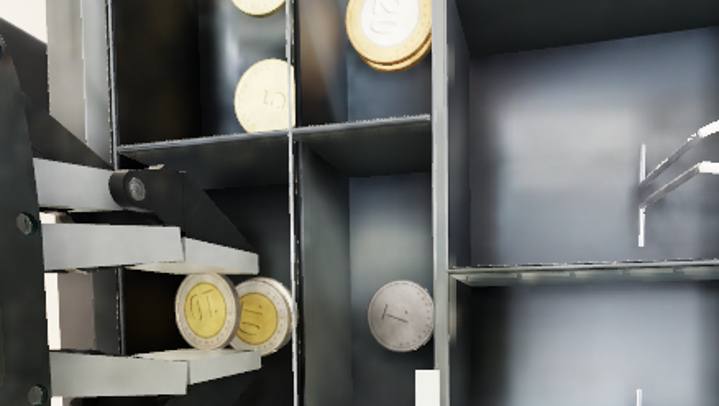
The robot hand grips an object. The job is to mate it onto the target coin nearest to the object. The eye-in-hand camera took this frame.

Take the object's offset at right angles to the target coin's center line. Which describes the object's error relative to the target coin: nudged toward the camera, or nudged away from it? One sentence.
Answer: It's nudged away from the camera.

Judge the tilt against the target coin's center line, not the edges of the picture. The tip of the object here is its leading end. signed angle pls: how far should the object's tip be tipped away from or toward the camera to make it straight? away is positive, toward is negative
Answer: +10°

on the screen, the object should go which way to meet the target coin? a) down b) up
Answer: a
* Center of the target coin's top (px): (254, 318)
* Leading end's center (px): (209, 310)
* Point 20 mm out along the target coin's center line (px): (217, 317)
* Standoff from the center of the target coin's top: 12 mm
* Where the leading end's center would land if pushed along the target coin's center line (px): (231, 311)
